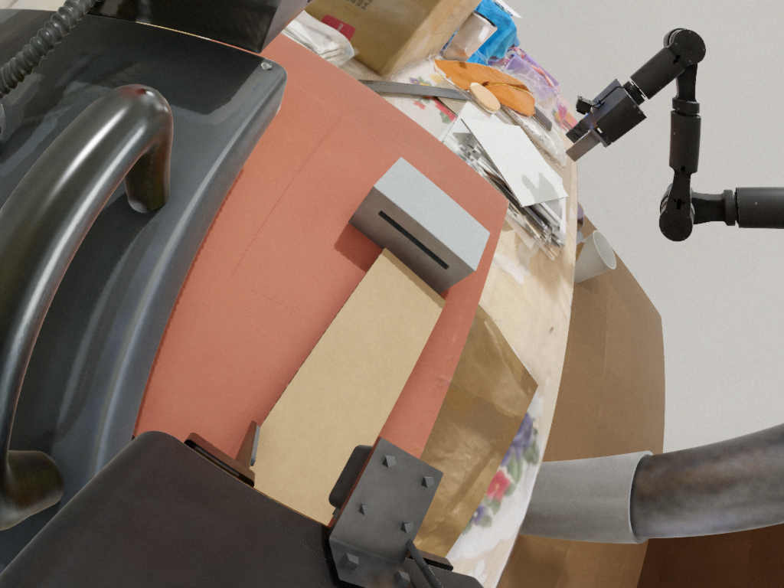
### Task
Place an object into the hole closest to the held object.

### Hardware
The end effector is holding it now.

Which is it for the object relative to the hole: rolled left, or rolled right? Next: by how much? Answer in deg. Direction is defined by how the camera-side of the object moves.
3° right
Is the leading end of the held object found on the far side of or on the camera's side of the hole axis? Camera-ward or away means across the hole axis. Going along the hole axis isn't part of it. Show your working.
Leading end at (415, 275), hole at (414, 240)
Gap along the axis ≈ 10.9 mm
Pushed straight in, it lands at (421, 266)
Its miss has a component of 18.8 px away from the camera
Scale that way ≈ 0.93 px/mm
Offset = 18.8 / 0.93 = 20.2 mm
=> far side
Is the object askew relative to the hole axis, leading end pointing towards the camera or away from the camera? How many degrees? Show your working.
Leading end at (415, 275)
50 mm back along its center line: (385, 327)
If it were straight, that would be at (386, 327)
The difference has a component of 0.8 px away from the camera
At about 0.76 px/mm, that's 0.8 / 0.76 = 1.1 mm
Its rear end leans asin(1.1 / 50) = 1° that way, so its leading end points towards the camera
=> 1° towards
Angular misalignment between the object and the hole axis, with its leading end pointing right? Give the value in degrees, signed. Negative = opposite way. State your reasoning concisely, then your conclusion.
Leading end at (415, 275)
50 mm back along its center line: (385, 327)
If it were straight, that would be at (386, 327)
The difference has a component of 1.3 px left
At about 1.52 px/mm, that's 1.3 / 1.52 = 0.9 mm
Its rear end leans asin(0.9 / 50) = 1° that way, so its leading end points right
=> 1
